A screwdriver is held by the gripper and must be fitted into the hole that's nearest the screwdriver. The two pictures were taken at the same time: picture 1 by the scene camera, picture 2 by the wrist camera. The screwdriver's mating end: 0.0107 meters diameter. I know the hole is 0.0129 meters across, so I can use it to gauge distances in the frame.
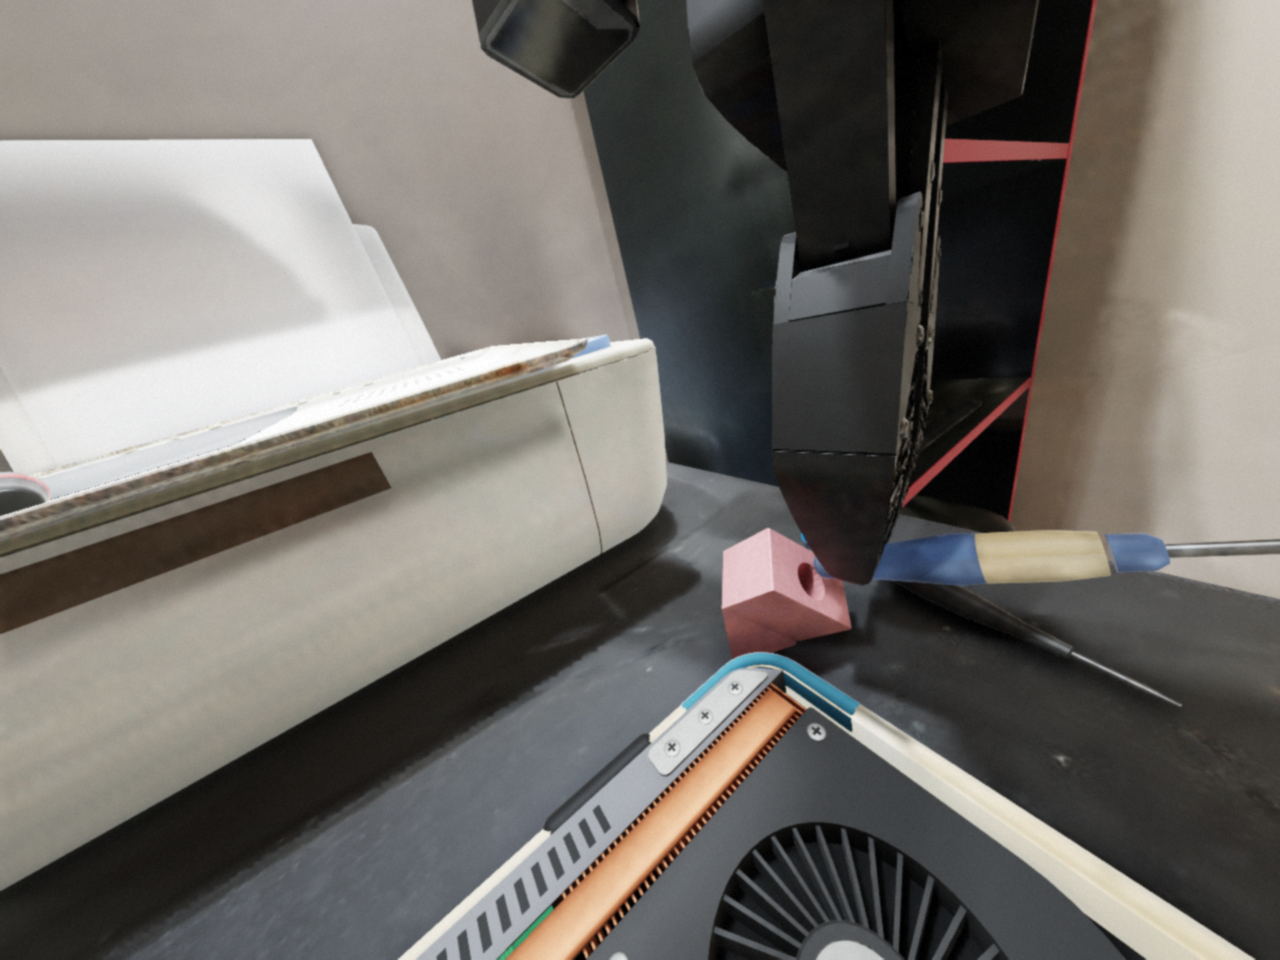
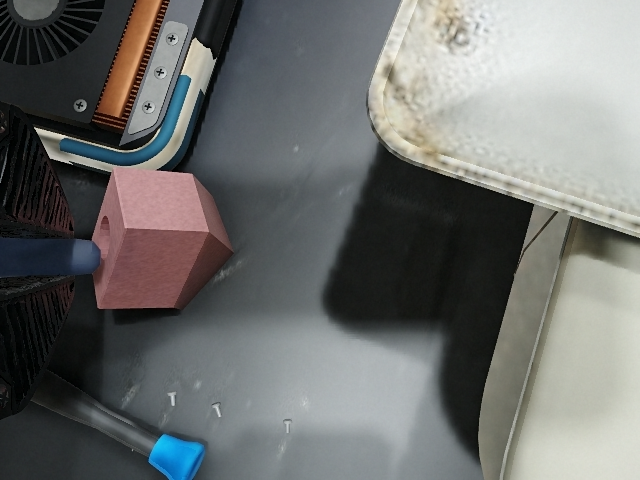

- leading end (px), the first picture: (815, 564)
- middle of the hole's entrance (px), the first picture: (811, 580)
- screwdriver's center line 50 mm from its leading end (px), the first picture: (1011, 557)
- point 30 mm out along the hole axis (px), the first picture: (899, 549)
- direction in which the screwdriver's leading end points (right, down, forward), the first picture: [-0.67, 0.20, 0.71]
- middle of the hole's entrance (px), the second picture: (104, 237)
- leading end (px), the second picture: (100, 257)
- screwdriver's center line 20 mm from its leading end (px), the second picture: (26, 256)
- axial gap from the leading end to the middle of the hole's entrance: 2 mm
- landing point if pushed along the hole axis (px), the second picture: (106, 257)
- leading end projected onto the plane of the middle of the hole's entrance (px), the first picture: (812, 566)

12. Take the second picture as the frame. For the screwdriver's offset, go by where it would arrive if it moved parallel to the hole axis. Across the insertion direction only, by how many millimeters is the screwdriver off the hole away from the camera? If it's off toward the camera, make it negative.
-3 mm

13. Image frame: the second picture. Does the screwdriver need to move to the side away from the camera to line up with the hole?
Yes

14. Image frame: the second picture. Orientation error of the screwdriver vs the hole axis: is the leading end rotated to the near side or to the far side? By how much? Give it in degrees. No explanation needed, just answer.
near side, 19 degrees

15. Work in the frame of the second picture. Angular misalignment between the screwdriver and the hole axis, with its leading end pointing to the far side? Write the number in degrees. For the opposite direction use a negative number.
-19

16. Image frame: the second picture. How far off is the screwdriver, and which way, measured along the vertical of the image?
6 mm toward the bottom

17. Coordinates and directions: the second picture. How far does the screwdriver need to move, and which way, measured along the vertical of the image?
6 mm toward the top

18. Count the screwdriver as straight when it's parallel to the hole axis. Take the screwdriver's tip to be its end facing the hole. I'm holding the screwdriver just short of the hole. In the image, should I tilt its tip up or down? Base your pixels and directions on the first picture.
Down

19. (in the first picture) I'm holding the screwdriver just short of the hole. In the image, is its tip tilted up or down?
Up

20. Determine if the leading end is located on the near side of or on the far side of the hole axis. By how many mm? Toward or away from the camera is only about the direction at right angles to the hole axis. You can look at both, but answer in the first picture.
far side, 5 mm

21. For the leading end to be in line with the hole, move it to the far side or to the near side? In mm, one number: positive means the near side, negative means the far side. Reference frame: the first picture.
5
